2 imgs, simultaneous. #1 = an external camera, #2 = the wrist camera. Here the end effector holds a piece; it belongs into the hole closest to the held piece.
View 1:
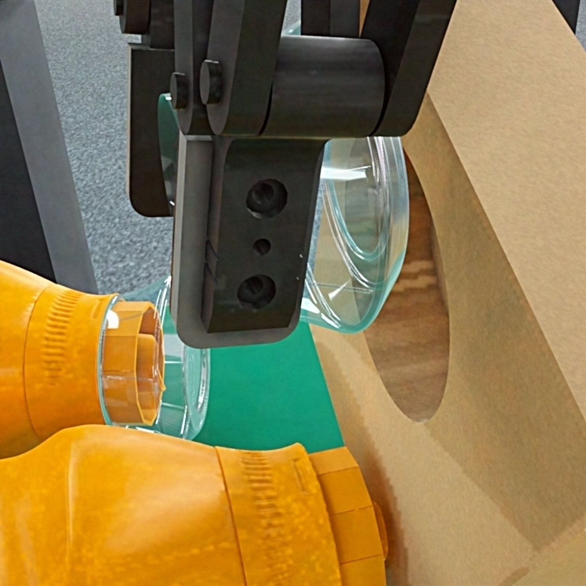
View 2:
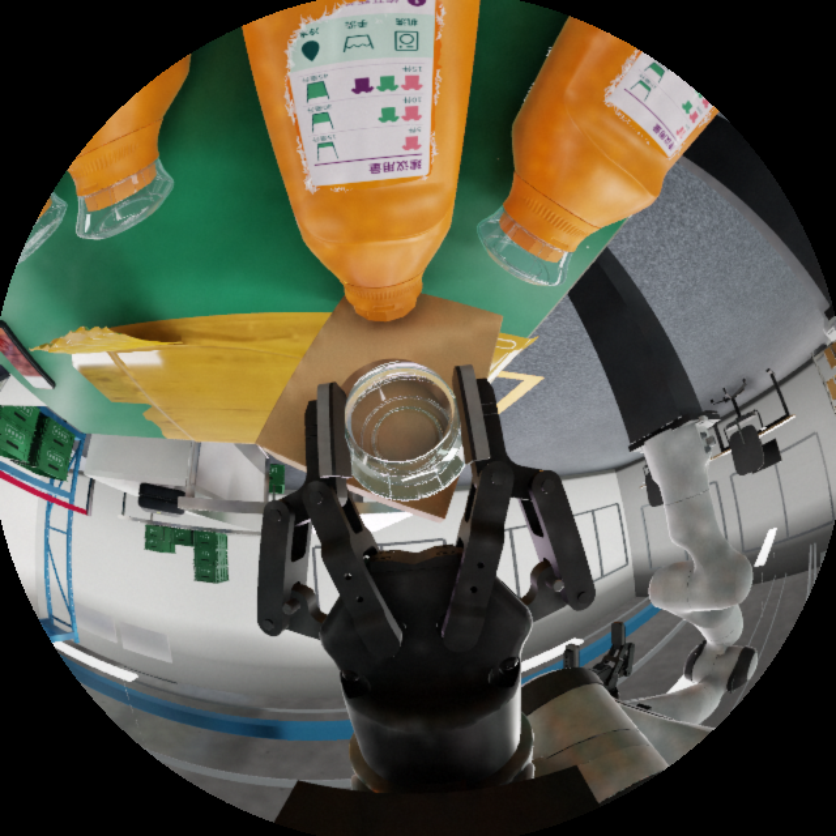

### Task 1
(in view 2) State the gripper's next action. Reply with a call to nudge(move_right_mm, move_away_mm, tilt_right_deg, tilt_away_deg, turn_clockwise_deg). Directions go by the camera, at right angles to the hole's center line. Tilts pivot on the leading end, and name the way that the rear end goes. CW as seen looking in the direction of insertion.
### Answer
nudge(-6.3, 21.2, 4, 1, 0)
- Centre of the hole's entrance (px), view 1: (388, 274)
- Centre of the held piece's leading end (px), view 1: (360, 175)
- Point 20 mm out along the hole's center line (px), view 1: (299, 290)
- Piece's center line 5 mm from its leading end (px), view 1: (337, 179)
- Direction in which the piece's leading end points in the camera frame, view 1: [0.95, -0.19, 0.24]
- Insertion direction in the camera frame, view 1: [0.97, -0.17, 0.18]
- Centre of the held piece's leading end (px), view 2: (407, 439)
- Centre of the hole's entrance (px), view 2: (391, 406)
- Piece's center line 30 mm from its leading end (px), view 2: (400, 415)
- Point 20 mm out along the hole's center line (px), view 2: (388, 388)
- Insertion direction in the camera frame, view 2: [-0.01, 0.41, 0.91]
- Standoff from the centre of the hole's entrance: 4.0 mm
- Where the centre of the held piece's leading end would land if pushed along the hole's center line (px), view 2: (407, 442)
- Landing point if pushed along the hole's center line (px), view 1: (378, 172)
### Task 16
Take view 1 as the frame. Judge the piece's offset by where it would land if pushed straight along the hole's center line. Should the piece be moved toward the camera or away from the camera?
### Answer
away from the camera
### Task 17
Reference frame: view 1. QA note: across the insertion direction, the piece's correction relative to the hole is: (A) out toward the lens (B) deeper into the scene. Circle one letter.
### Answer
B
